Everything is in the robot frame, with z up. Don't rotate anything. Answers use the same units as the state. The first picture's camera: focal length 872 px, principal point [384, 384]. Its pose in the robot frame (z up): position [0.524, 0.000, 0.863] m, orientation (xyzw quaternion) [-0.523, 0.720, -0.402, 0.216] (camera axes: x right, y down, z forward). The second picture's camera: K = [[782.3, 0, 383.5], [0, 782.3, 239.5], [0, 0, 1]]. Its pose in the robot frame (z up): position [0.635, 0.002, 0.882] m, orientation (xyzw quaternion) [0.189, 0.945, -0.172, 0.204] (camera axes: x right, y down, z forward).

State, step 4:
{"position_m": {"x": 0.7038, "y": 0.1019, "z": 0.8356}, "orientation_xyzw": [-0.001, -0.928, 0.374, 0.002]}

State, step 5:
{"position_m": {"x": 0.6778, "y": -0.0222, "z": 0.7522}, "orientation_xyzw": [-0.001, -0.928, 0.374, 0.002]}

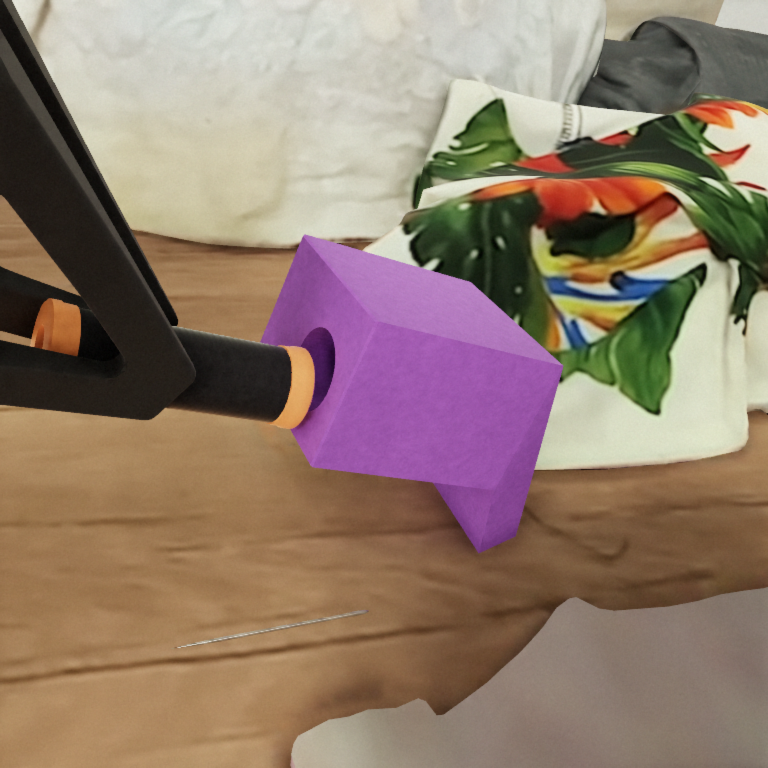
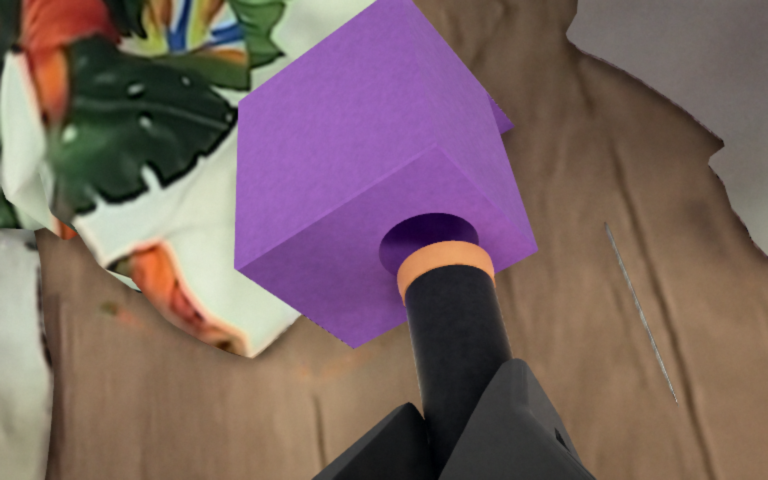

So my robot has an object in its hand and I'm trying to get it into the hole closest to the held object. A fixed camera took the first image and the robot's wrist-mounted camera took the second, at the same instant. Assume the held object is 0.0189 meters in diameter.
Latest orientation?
[-0.001, -0.928, 0.374, 0.002]
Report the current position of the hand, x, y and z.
{"x": 0.6778, "y": -0.0222, "z": 0.7522}
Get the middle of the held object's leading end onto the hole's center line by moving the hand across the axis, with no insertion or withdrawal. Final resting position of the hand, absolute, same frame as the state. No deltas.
{"x": 0.6777, "y": -0.0243, "z": 0.7578}
